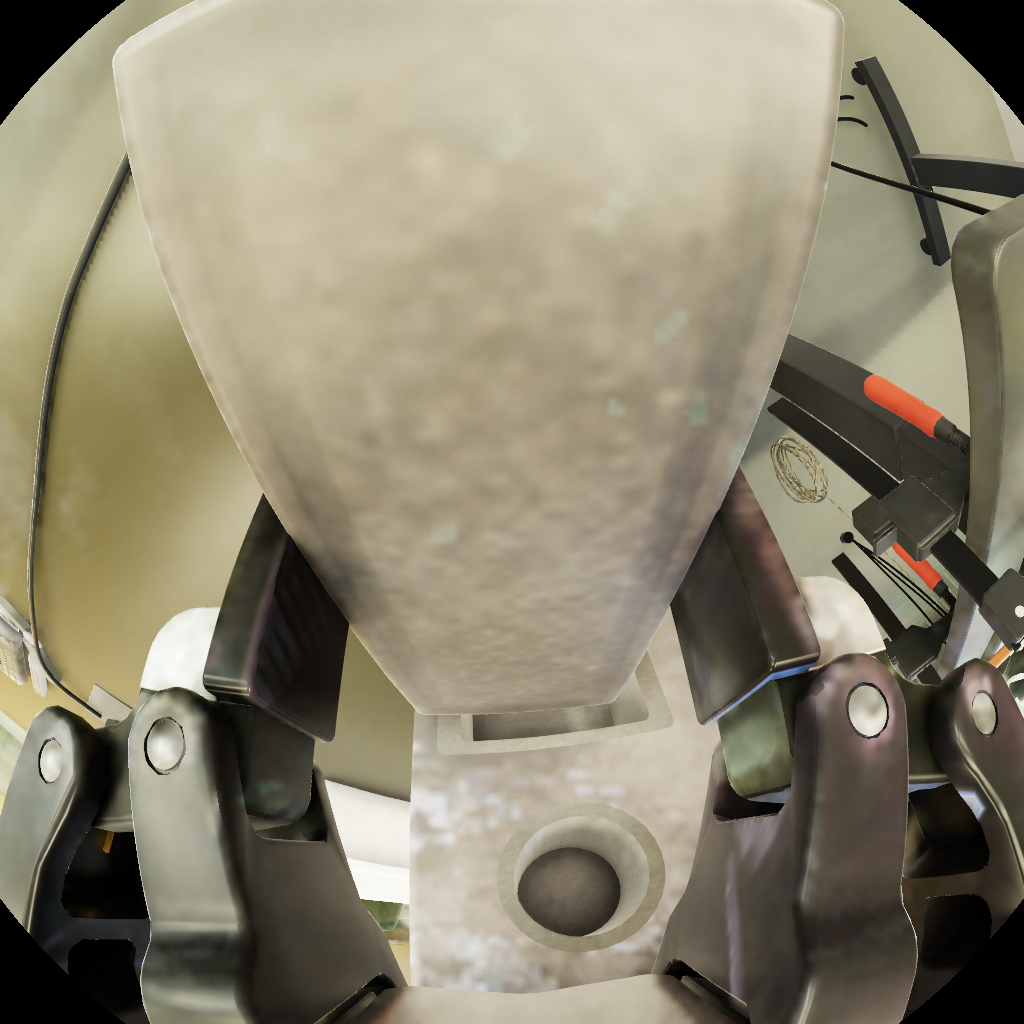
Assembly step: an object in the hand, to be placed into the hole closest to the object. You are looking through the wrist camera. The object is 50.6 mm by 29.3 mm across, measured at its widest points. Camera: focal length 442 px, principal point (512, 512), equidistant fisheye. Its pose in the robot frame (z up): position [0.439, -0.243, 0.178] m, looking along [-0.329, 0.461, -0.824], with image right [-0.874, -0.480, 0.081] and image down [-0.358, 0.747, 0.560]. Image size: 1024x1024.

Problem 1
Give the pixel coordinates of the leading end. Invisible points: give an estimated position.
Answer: (513, 660)
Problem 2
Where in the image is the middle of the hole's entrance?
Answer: (550, 688)
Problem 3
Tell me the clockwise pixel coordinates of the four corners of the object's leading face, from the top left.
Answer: (421, 616), (598, 605), (615, 704), (417, 717)
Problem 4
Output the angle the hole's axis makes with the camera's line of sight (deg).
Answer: 33
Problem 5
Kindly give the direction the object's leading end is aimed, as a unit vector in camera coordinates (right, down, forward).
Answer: [0.03, 0.65, 0.76]
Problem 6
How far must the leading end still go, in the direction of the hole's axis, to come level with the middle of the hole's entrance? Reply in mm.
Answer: 15.7 mm
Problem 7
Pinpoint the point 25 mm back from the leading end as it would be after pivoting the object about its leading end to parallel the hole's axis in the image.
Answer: (509, 594)
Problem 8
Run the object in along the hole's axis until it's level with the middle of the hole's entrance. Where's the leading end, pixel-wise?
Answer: (514, 692)
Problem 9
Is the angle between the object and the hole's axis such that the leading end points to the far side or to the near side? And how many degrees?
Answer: 15 degrees to the far side
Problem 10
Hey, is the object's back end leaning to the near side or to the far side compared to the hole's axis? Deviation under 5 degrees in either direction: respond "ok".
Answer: Near side
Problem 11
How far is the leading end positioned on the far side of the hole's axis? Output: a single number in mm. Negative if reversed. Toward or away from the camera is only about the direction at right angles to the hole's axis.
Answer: -1.5
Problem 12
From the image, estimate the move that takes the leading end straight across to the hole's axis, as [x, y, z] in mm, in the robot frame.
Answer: [-8.9, -5.3, -0.3]
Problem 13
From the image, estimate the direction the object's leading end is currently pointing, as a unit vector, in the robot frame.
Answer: [-0.51, 0.82, -0.25]
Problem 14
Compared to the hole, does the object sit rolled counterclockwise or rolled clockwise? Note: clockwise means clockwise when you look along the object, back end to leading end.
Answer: Clockwise
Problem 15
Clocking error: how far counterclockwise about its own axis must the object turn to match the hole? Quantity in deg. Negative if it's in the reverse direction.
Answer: 2
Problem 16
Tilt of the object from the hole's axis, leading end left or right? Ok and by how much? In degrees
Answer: 1 degree left
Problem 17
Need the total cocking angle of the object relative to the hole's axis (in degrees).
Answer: 15
